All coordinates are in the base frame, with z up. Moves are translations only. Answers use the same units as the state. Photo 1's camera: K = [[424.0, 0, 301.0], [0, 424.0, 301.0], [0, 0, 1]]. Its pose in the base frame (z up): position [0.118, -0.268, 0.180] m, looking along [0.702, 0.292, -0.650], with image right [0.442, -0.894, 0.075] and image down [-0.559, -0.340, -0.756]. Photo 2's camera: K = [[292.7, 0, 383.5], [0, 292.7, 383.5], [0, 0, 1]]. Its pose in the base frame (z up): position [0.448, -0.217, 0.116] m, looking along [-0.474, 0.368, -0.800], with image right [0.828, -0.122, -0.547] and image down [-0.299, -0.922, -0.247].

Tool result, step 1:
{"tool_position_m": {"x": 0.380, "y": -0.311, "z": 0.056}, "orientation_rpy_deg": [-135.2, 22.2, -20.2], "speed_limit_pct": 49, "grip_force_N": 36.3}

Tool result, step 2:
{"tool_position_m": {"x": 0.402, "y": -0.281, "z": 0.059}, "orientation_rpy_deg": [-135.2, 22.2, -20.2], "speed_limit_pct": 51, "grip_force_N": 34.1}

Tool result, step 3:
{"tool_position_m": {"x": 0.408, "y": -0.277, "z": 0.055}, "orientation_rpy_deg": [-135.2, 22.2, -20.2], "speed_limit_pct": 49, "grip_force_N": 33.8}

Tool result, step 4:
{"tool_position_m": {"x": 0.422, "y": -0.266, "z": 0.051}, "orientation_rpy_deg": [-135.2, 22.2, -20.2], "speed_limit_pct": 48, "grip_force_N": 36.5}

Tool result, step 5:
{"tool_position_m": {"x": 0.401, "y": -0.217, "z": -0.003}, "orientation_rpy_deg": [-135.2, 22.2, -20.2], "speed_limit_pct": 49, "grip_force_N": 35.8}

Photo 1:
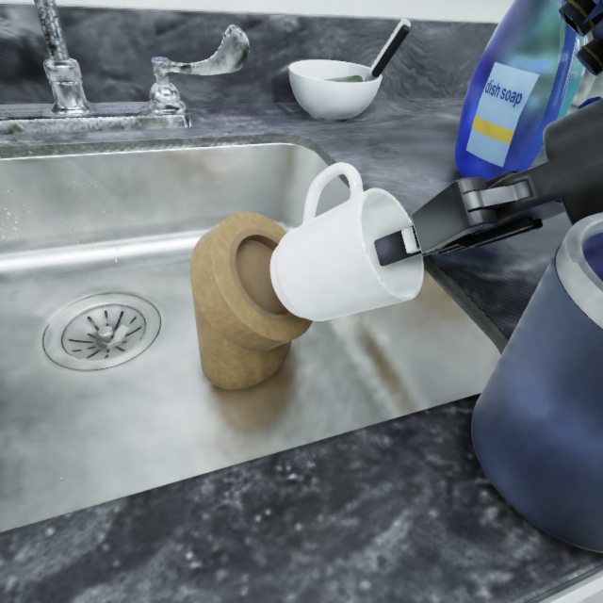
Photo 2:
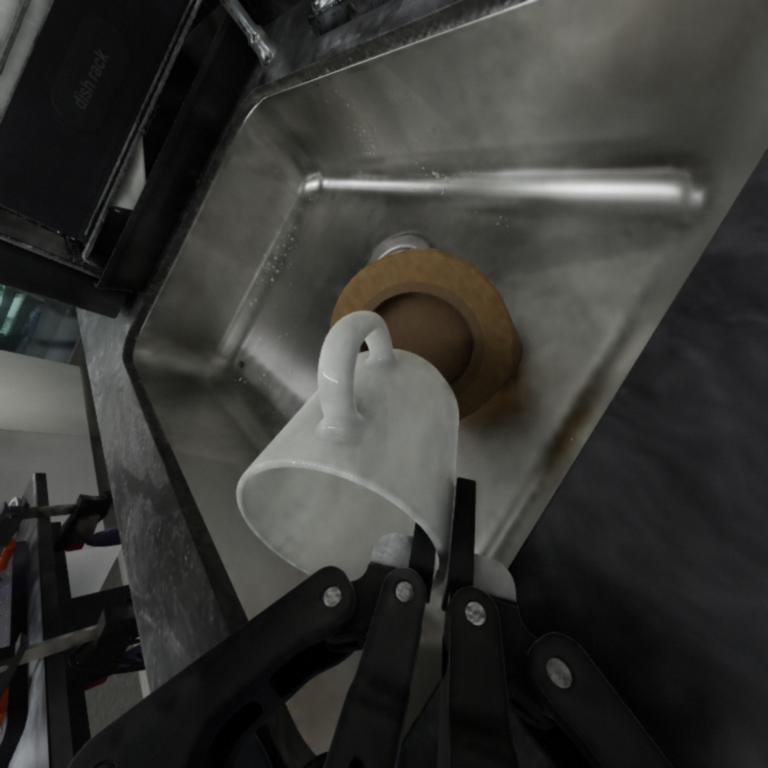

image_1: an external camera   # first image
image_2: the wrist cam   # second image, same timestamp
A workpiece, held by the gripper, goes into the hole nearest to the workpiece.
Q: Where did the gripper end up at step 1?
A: {"x": 0.380, "y": -0.311, "z": 0.056}
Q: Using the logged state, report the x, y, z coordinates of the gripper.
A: {"x": 0.401, "y": -0.217, "z": -0.003}
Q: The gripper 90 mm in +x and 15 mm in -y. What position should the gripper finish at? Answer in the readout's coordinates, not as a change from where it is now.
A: {"x": 0.491, "y": -0.232, "z": -0.003}
